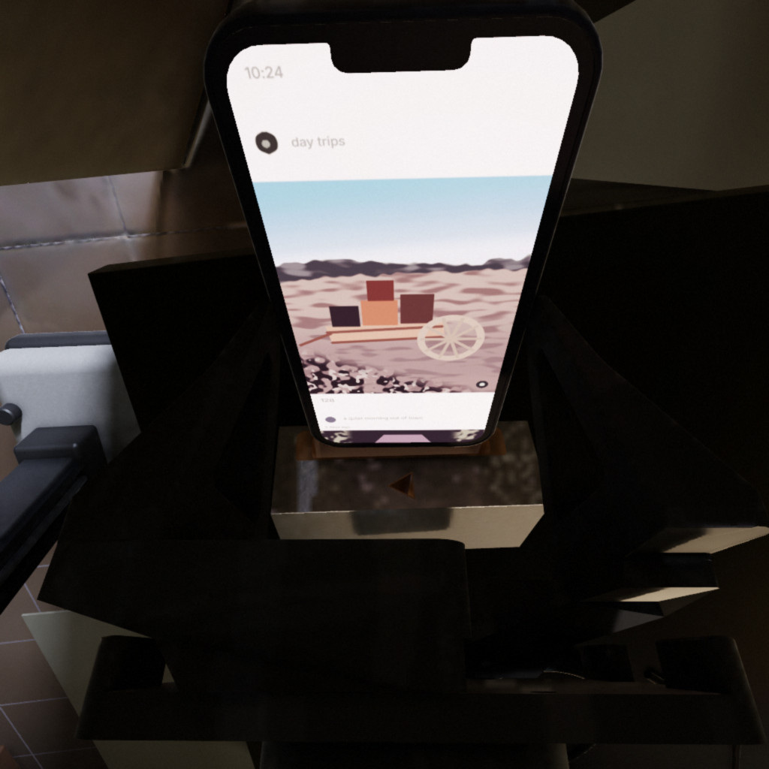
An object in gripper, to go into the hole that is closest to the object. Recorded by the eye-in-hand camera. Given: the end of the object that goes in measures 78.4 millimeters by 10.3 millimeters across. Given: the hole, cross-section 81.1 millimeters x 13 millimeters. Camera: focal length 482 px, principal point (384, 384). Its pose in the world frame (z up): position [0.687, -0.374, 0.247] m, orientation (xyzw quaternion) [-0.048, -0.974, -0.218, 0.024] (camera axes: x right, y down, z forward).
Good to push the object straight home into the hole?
No. Tilt the object's tail end 4 degrees right, pivoting on its leading end. Roll it 3 degrees counterclockwise, as seen from its tail end. Then push it straight in.
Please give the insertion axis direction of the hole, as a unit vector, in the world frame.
[0.08, 0.88, -0.46]
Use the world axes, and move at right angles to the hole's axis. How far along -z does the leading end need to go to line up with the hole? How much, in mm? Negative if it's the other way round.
0.1
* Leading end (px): (402, 438)
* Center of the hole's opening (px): (401, 442)
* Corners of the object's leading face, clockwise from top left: (332, 429), (472, 428), (474, 447), (330, 448)
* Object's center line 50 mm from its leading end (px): (401, 370)
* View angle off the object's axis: 30 degrees
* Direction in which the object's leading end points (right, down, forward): [0.03, 0.59, 0.81]
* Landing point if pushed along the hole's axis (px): (401, 443)
